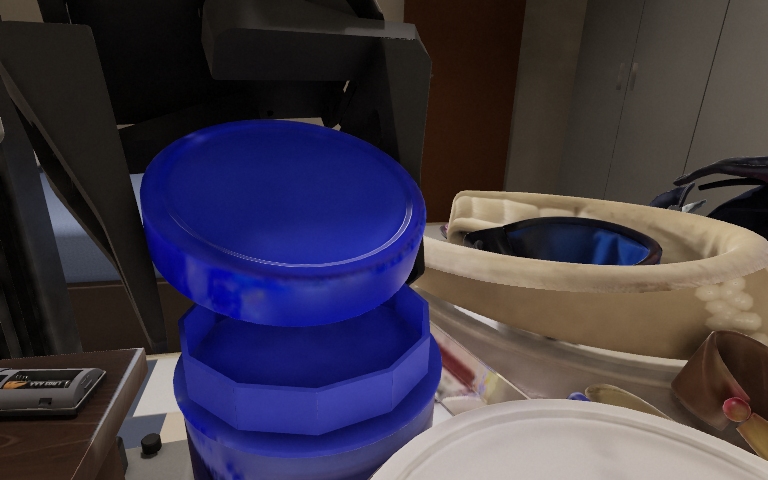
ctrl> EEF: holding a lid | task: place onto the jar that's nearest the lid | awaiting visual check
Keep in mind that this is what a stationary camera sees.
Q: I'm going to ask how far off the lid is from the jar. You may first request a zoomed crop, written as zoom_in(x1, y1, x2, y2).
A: zoom_in(100, 20, 560, 480)
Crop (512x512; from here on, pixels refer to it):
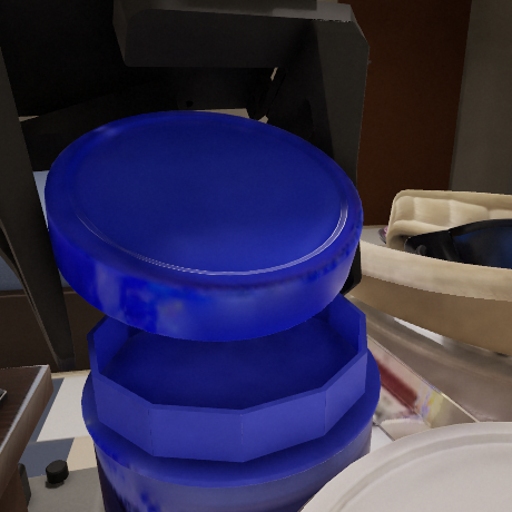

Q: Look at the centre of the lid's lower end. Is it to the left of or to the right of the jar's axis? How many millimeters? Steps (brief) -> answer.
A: Leading end at (212, 227), jar at (233, 323)
Gap along the axis ≈ 21.6 mm
Pushed straight on, it lands at (216, 301)
Its miss has a component of 16.9 px left
Scale that way ≈ 3.83 px/mm
Offset = 16.9 / 3.83 = 4.4 mm
Answer: left, 4.4 mm

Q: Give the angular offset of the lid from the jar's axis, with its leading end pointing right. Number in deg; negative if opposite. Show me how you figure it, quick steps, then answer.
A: Leading end at (212, 227)
10 mm back along its center line: (215, 195)
If it were straight, that would be at (210, 190)
The difference has a component of 4.7 px right
At about 4.05 px/mm, that's 4.7 / 4.05 = 1.2 mm
Its top leans asin(1.2 / 10) = 7° that way, so its leading end points left
Answer: -7

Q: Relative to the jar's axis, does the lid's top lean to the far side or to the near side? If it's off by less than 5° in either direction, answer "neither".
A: near side

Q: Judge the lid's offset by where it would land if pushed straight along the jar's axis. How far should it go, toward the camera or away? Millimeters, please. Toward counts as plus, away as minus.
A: +13.3 mm

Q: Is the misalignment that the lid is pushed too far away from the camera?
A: Yes

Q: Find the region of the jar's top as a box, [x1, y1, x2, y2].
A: [87, 269, 367, 413]

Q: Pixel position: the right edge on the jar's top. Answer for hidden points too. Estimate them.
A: (365, 314)

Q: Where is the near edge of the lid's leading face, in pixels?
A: (206, 343)

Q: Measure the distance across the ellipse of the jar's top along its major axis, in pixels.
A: 281 px

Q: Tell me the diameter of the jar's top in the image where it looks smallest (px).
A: 143 px

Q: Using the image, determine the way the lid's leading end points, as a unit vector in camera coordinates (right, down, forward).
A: [-0.20, 0.76, 0.62]
